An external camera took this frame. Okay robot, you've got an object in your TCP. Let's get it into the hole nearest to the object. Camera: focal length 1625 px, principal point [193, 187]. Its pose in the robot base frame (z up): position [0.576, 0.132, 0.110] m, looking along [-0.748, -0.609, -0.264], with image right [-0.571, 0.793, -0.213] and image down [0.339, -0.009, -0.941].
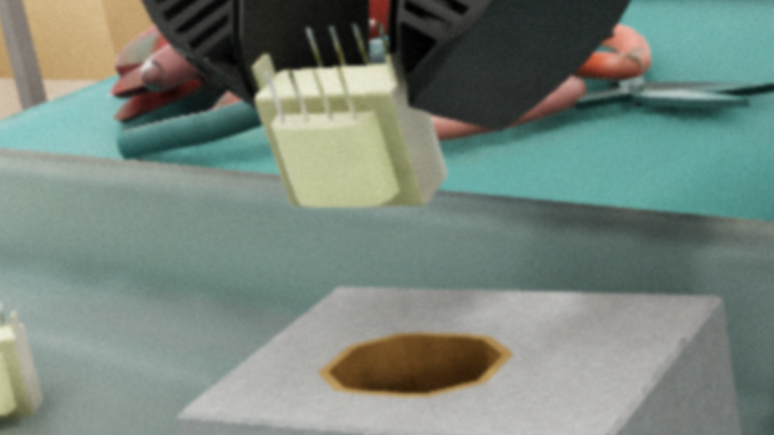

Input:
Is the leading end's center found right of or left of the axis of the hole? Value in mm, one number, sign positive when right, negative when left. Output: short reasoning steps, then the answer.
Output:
Leading end at [369, 192], hole at [413, 363]
Gap along the axis ≈ 21.8 mm
Pushed straight in, it lands at [403, 368]
Its miss has a component of 11.2 px left
Scale that way ≈ 8.62 px/mm
Offset = 11.2 / 8.62 = 1.3 mm
Answer: -1.3

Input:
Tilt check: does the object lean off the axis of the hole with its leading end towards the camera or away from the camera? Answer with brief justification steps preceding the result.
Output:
If it were straight, the object would be seen about 73° from end-on
It's seen about 63° from end-on
Its back end leans 73 - 63 = 10° towards the camera, so its leading end points away from the camera
Answer: Away

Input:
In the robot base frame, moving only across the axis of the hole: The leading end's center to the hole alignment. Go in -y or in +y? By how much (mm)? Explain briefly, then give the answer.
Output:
Move right ≈ 1.3 mm, along [-0.54, 0.84, 0.00]
Move away from the camera ≈ 1.0 mm, along [-0.84, -0.54, 0.00]
y: 1.3 × 0.84 + 1.0 × -0.54 = 0.6 mm
Answer: +y, 0.6 mm

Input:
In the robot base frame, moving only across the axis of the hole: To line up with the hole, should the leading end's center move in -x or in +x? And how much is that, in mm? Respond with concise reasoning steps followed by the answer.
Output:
Move right ≈ 1.3 mm, along [-0.54, 0.84, 0.00]
Move away from the camera ≈ 1.0 mm, along [-0.84, -0.54, 0.00]
x: 1.3 × -0.54 + 1.0 × -0.84 = -1.5 mm
Answer: -x, 1.5 mm

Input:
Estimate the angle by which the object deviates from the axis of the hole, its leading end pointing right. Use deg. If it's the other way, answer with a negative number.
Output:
+6

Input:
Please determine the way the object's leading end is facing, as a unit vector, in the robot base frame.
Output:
[-0.21, -0.01, -0.98]

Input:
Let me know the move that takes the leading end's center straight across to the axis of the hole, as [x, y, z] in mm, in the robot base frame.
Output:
[-1.6, 0.5, 0.0]

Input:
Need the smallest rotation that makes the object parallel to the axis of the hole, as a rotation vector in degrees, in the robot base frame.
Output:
[1, -12, 0]

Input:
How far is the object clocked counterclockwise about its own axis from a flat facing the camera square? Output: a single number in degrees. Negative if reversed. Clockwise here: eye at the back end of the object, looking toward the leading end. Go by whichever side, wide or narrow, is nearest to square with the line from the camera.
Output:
-34
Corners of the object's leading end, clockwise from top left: [315, 178], [450, 176], [426, 208], [289, 208]
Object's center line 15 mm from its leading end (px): [331, 76]
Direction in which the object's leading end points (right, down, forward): [0.32, 0.85, 0.42]
